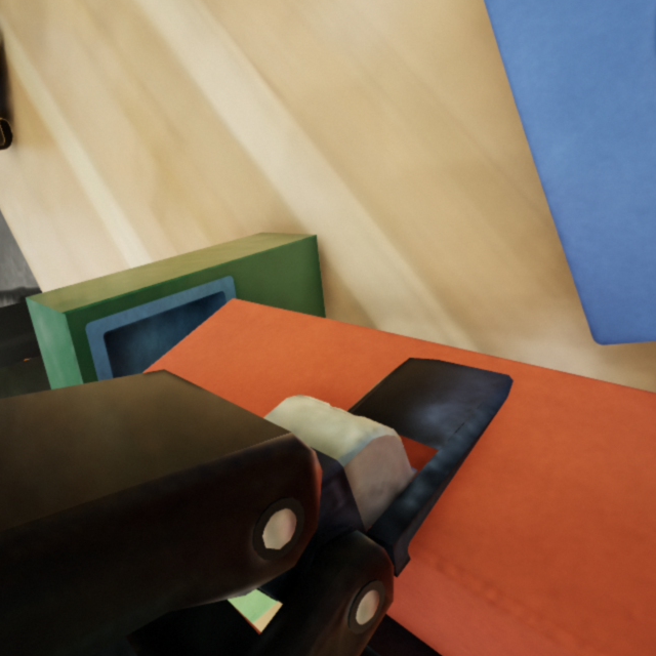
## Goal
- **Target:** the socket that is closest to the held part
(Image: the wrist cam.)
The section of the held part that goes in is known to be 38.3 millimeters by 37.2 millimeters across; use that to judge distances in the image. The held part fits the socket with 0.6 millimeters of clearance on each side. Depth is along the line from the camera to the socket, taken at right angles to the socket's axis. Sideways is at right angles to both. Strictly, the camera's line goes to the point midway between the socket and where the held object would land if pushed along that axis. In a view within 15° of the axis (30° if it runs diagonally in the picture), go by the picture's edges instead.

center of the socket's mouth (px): [180, 371]
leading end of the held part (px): [211, 386]
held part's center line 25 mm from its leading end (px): [266, 412]
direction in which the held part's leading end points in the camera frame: [-0.64, -0.13, 0.76]
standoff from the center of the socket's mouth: 7.7 mm
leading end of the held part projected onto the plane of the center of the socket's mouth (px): [197, 379]

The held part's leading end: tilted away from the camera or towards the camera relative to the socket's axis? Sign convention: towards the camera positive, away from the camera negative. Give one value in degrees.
-1

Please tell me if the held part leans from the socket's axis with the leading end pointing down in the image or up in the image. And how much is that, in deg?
1° up

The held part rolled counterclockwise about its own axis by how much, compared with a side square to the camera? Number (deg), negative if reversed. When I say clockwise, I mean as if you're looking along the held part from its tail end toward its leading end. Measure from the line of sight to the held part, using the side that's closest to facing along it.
-27

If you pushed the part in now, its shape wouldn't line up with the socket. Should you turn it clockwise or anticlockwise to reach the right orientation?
Turn it clockwise.

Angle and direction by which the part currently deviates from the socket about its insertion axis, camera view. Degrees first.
19° counterclockwise

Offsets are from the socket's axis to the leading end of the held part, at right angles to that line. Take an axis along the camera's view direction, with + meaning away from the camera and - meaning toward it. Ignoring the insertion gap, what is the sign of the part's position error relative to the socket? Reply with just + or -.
+

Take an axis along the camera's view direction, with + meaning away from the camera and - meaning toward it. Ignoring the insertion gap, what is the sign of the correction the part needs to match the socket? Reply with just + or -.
-
